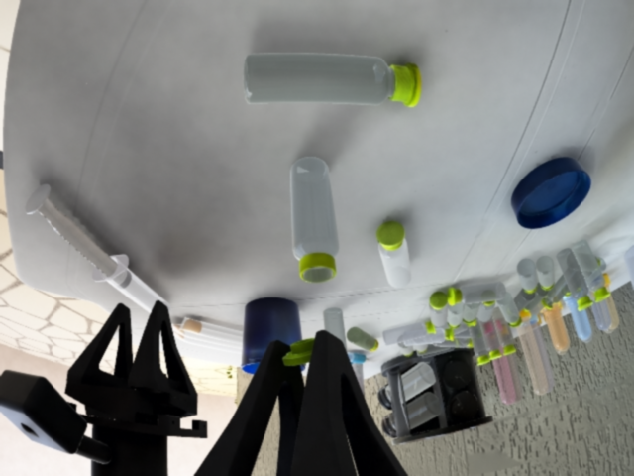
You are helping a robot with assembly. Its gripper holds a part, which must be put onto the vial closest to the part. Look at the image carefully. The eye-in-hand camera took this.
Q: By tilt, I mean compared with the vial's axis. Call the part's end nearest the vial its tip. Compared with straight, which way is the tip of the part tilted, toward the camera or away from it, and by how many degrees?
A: Toward the camera, 24°

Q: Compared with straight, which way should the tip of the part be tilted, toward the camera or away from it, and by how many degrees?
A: Away from the camera, 24°

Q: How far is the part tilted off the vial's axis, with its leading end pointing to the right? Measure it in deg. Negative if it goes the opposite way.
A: -11

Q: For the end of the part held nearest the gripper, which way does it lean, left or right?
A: right

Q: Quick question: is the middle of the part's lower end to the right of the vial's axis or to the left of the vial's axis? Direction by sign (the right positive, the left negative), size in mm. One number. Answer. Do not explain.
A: -8

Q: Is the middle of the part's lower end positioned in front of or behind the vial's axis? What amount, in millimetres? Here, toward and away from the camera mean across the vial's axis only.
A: Behind, 4 mm

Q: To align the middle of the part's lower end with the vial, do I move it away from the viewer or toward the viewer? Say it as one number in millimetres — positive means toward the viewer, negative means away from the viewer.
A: +4
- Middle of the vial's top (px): [318, 274]
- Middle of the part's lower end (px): [302, 341]
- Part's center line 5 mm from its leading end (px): [306, 354]
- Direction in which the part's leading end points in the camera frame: [-0.27, -0.95, 0.17]
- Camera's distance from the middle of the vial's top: 12.5 cm
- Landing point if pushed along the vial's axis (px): [299, 280]
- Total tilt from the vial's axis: 26 degrees
